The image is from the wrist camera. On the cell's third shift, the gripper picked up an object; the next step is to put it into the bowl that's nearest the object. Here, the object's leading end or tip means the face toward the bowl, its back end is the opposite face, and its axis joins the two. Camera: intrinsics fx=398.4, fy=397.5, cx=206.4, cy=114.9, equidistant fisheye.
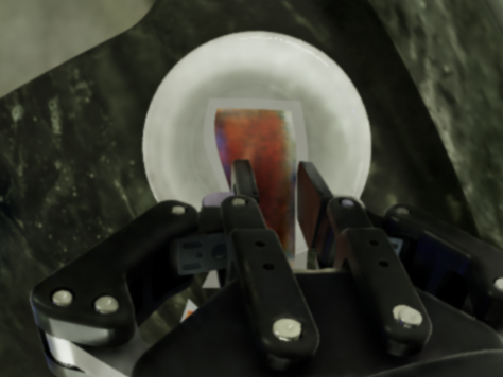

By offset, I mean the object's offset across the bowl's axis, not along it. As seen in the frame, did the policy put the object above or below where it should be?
Below
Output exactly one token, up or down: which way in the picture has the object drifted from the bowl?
down
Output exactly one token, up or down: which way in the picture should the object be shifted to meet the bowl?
up
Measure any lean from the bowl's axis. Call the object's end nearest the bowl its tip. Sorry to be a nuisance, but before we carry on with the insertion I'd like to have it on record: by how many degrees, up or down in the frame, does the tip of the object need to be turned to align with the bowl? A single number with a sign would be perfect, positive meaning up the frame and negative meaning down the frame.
+20°
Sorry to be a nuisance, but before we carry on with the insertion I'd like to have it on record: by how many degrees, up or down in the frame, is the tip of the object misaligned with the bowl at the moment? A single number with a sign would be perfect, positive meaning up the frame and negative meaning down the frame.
-20°
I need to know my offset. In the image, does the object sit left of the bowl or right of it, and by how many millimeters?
Left of it, 8.5 mm
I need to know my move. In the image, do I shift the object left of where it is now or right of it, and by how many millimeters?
Right of it, 8.5 mm
